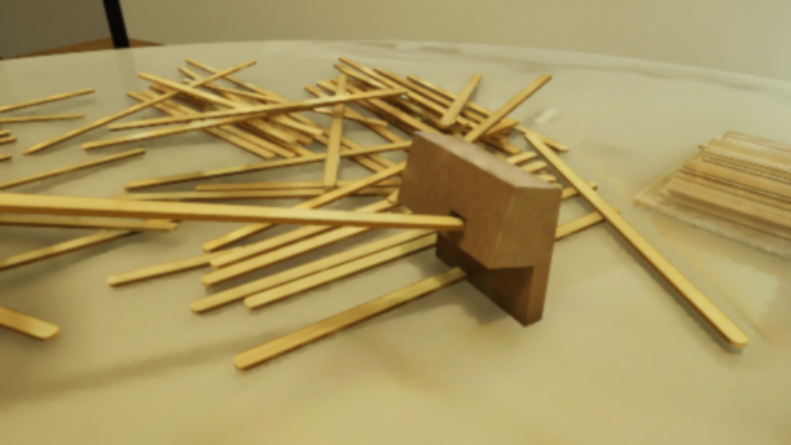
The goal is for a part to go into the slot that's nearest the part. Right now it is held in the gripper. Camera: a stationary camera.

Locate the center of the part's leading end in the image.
x=460, y=223

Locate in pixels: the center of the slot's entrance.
x=456, y=218

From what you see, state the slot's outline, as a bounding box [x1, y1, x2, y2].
[447, 208, 466, 229]

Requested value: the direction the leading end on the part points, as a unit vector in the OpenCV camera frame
[0.87, 0.04, 0.49]

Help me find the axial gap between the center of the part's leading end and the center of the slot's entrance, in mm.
0.8 mm

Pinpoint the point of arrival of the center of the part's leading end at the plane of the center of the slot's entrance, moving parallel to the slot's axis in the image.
x=463, y=223

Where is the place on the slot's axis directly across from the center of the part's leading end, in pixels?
x=454, y=218

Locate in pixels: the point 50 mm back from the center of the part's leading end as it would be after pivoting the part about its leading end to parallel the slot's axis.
x=249, y=223

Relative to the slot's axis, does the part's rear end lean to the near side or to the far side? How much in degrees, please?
far side, 6 degrees

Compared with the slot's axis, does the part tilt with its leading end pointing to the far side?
no

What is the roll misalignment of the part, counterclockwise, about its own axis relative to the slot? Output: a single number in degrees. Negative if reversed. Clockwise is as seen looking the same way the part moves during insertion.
0

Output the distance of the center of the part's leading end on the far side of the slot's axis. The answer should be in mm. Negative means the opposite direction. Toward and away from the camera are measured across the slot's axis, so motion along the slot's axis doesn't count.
-2.2

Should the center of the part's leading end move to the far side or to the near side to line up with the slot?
far side

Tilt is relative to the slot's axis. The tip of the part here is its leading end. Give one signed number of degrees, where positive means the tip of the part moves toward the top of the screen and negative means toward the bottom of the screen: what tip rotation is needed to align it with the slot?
2

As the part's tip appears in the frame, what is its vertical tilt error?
Tip tilted down
